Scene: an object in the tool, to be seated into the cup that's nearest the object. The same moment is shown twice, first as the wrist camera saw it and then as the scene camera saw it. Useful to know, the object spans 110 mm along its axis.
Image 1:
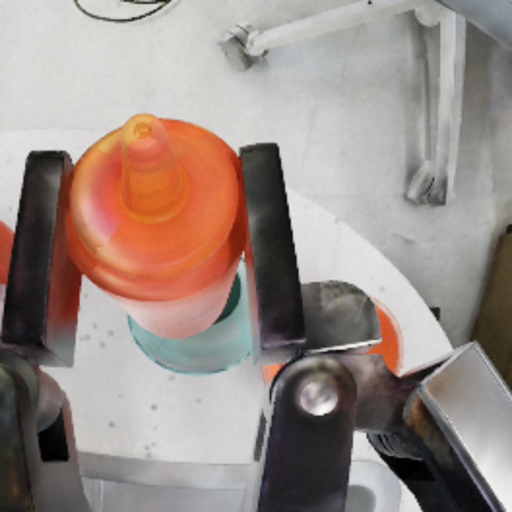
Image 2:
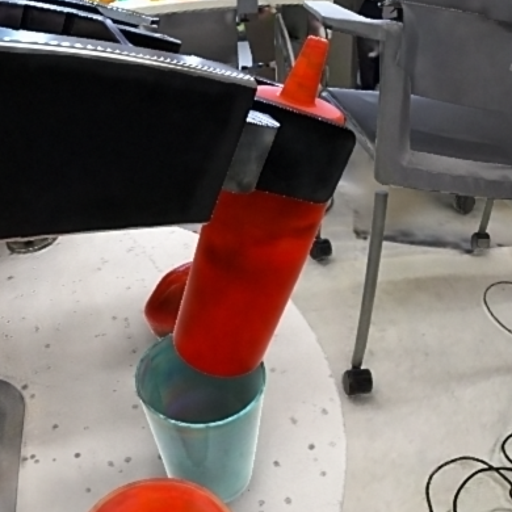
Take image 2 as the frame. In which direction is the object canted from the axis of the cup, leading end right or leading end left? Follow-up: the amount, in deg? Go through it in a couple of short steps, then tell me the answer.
Leading end at [218, 344]
50 mm back along its center line: [247, 227]
If it were straight, that would be at [211, 226]
The difference has a component of 35.3 px right
At about 3.26 px/mm, that's 35.3 / 3.26 = 10.8 mm
Its rear end leans asin(10.8 / 50) = 12° that way, so its leading end points left
Answer: 12° left
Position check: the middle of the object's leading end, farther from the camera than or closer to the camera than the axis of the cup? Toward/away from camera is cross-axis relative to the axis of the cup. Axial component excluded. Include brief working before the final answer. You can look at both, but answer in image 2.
Leading end at [218, 344], cup at [200, 373]
Gap along the axis ≈ 5.6 mm
Pushed straight in, it lands at [219, 355]
Its miss has a component of 16.7 px farther from the camera
Scale that way ≈ 1.95 px/mm
Offset = 16.7 / 1.95 = 8.6 mm
Answer: farther
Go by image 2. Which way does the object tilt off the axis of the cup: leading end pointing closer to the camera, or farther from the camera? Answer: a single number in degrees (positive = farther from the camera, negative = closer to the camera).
1
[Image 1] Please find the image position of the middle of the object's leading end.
[175, 288]
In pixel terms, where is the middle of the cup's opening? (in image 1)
[198, 311]
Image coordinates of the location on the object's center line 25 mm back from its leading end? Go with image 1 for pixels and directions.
[174, 279]
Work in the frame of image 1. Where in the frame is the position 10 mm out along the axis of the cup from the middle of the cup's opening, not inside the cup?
[197, 315]
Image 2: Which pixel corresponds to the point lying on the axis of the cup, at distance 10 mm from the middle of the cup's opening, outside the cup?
[198, 353]
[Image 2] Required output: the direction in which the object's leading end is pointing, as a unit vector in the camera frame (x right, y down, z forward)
[-0.12, 0.74, 0.66]
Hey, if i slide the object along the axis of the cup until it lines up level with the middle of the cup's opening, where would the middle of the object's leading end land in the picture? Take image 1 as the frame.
[177, 286]
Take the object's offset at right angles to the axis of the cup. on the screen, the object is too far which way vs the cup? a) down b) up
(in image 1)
b
